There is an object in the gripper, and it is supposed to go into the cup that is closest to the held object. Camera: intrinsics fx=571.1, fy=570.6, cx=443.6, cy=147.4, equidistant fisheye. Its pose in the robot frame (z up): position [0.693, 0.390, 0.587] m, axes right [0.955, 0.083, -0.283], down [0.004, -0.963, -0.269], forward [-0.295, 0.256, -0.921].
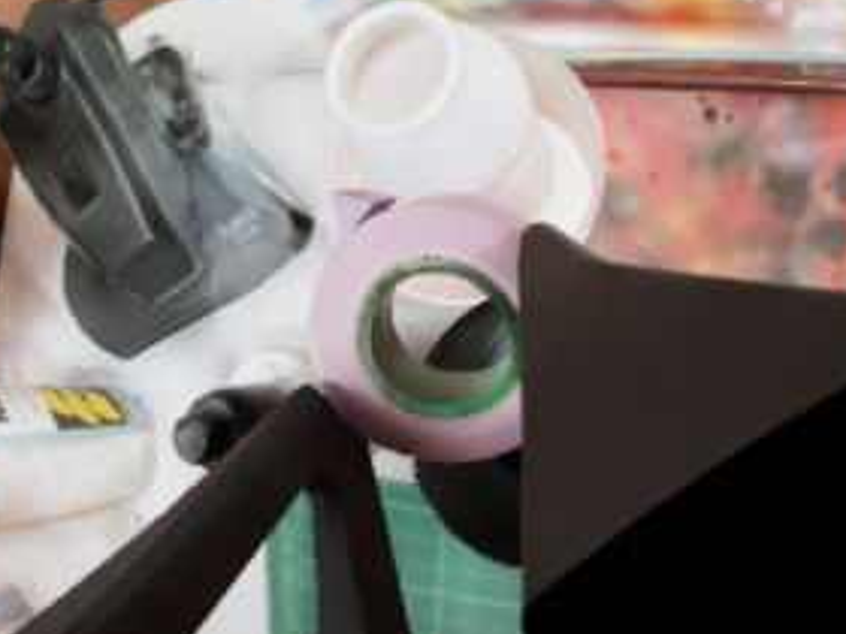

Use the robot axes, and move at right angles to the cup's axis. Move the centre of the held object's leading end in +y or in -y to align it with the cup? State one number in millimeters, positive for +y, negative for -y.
-24.7

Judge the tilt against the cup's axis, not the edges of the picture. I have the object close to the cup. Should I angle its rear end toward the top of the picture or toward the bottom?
Top

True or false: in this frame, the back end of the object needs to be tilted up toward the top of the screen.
True

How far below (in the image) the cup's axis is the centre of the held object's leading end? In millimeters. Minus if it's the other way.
-26.3

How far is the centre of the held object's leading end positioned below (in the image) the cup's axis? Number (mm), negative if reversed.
-26.3

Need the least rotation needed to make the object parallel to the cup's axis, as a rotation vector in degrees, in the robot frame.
[-14, -5, 0]

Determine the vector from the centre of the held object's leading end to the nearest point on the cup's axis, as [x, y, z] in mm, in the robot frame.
[18.5, -24.7, 0.0]

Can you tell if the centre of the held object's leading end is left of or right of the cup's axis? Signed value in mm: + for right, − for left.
-16.3

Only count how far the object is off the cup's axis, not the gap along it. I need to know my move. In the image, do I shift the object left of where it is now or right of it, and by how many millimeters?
Right of it, 16.3 mm
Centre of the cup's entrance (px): [559, 436]
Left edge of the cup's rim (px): [410, 430]
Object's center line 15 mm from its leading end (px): [437, 336]
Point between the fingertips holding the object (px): [434, 342]
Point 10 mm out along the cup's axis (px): [554, 448]
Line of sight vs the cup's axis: 14°

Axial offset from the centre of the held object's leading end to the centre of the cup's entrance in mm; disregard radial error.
Can't tell exactly from nearly end-on: roughly 15 to 28 mm. A look from the side would help.
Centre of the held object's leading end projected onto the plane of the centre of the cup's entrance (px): [479, 311]
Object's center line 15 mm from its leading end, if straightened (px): [431, 312]
